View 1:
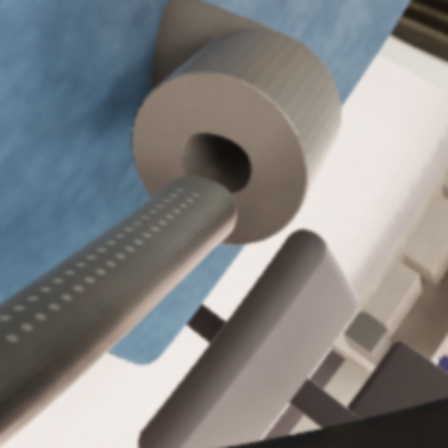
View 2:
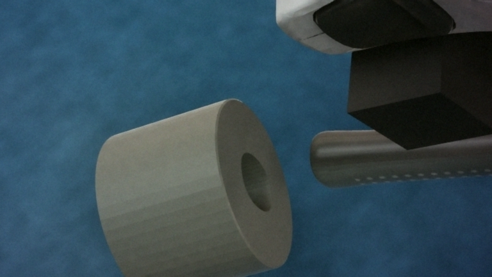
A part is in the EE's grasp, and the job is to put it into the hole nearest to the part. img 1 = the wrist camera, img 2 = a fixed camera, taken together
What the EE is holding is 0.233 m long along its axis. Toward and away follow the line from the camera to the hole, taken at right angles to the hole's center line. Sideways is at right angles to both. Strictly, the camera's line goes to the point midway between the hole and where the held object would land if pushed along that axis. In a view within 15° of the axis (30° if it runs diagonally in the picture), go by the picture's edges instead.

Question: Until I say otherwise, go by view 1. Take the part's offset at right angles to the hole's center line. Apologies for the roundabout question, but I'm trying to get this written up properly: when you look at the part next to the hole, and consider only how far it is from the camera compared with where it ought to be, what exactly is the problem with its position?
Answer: It's too close to the camera
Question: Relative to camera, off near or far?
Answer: Near
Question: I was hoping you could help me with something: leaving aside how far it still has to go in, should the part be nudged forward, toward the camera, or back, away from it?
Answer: back
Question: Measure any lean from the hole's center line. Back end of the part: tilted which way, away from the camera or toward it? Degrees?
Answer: Toward the camera, 12°
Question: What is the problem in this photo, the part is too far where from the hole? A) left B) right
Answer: B
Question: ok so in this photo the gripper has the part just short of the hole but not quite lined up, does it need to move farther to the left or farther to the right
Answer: farther to the left
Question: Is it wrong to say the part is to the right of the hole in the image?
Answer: No
